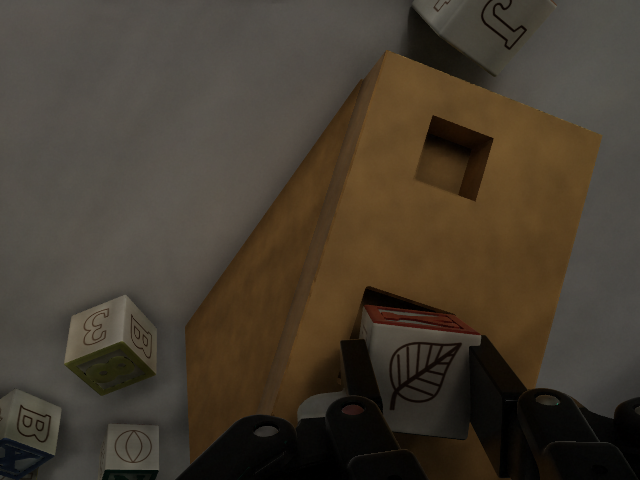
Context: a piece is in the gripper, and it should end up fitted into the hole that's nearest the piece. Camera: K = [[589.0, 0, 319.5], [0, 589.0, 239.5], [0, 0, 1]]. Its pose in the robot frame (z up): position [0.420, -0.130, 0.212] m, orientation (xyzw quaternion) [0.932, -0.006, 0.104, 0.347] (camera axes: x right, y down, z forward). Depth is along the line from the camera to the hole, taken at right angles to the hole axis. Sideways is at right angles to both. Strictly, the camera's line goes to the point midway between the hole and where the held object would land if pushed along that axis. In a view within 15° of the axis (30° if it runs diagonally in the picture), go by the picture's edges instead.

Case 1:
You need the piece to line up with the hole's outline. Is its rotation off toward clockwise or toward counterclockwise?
It's off toward counterclockwise.
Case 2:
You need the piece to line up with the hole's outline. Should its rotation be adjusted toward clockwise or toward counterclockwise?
It should be adjusted toward clockwise.
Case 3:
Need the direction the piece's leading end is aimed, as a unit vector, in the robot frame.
[0.18, -0.61, -0.77]
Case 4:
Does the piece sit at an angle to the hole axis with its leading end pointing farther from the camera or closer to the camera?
Farther
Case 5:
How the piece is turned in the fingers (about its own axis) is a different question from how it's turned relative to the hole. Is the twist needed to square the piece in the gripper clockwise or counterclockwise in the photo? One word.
counterclockwise
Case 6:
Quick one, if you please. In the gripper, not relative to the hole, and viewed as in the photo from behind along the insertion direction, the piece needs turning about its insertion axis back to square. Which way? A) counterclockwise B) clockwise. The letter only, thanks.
A
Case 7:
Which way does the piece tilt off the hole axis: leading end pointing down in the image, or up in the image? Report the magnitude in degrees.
9° up
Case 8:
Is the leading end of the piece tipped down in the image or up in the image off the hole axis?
Up
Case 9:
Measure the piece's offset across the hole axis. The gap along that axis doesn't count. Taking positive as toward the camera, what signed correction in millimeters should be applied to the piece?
+1 mm
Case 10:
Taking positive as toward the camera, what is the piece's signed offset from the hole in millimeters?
-1 mm
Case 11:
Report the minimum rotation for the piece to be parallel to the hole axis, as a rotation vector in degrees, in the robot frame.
[-5, 7, -7]
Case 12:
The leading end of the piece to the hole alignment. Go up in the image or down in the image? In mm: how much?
1 mm up
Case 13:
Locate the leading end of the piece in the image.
(403, 355)
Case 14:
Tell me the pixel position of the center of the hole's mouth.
(397, 348)
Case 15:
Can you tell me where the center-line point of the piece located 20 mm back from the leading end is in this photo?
(414, 371)
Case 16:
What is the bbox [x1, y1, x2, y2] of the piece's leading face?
[351, 303, 455, 405]
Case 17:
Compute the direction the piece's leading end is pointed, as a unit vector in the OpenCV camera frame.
[-0.02, -0.05, 1.00]
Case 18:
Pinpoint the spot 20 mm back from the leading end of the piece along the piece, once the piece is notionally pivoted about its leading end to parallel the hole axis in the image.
(425, 364)
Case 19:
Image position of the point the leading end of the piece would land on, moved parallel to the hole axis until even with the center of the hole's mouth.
(398, 353)
